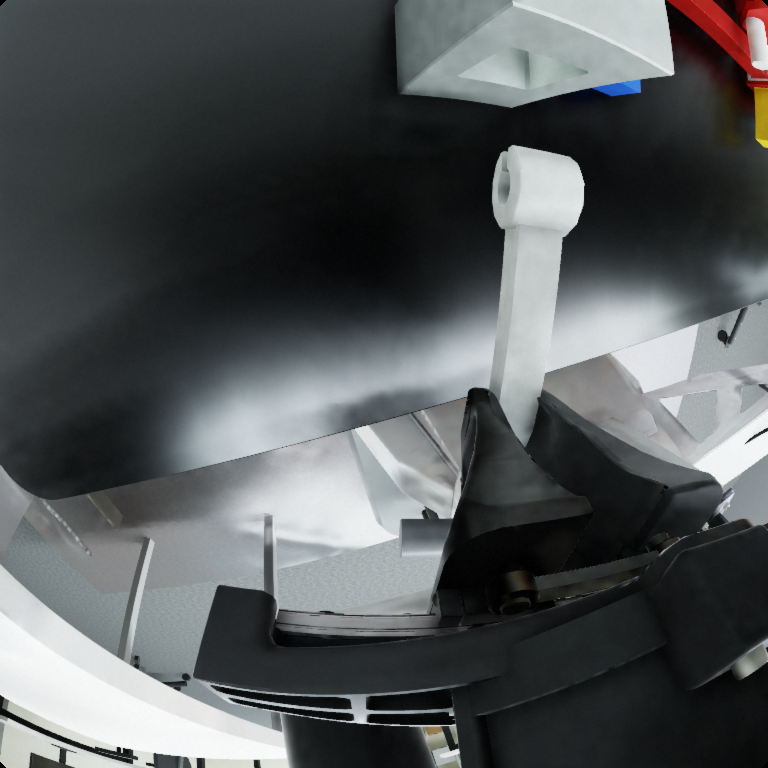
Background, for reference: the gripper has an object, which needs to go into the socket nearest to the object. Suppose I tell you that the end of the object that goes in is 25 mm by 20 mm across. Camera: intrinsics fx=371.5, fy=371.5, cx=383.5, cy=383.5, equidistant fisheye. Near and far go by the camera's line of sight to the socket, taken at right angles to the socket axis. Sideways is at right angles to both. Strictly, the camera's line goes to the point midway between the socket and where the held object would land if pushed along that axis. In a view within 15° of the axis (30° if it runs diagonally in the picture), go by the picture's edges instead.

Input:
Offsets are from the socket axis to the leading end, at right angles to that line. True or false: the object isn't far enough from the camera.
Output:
False

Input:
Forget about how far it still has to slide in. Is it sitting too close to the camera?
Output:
No

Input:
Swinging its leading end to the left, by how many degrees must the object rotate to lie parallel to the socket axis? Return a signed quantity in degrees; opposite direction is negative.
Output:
0

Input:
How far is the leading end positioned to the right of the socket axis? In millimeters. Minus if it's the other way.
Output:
4.2

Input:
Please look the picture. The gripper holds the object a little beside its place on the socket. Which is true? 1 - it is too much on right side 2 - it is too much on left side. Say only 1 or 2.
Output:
1

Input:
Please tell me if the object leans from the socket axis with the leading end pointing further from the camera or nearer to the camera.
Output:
further

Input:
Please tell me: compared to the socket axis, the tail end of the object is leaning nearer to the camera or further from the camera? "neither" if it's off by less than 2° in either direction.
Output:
nearer

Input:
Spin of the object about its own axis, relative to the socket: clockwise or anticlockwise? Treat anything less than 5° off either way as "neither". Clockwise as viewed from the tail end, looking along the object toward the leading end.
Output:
anticlockwise

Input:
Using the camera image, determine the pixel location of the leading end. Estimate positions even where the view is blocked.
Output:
(536, 153)

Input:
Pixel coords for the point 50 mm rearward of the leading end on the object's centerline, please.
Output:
(525, 315)

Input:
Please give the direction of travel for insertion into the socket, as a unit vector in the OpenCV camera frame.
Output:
[-0.03, -0.87, -0.49]

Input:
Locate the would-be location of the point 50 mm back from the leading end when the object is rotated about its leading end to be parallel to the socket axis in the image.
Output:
(526, 310)

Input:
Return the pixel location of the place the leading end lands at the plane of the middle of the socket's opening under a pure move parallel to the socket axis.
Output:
(535, 79)
